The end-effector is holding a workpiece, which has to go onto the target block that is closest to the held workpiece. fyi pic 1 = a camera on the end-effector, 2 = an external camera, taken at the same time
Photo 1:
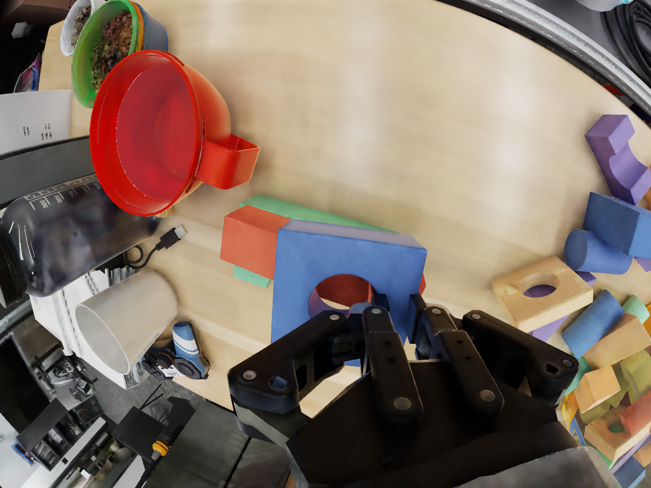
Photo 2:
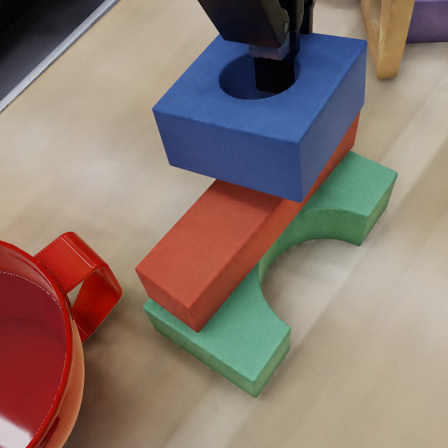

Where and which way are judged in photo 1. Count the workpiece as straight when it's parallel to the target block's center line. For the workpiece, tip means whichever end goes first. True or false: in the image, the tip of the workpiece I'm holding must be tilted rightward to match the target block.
True
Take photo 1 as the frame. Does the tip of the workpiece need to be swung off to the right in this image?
Yes.
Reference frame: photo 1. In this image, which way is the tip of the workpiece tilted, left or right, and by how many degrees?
Left, 5 degrees
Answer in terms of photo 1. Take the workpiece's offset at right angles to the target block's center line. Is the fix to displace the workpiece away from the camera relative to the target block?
Yes
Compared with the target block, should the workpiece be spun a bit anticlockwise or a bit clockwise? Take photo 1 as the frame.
clockwise
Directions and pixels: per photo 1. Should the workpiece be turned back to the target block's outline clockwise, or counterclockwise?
clockwise
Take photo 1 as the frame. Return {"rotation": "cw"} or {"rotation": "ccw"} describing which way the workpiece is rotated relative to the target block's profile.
{"rotation": "ccw"}
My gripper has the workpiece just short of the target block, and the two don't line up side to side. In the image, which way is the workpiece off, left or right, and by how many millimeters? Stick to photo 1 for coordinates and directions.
Right, 20 mm
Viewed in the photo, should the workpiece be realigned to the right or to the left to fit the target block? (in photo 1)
Left
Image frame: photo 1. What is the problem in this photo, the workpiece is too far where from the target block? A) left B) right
B
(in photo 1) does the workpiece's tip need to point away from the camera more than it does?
no
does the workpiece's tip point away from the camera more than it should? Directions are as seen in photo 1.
yes
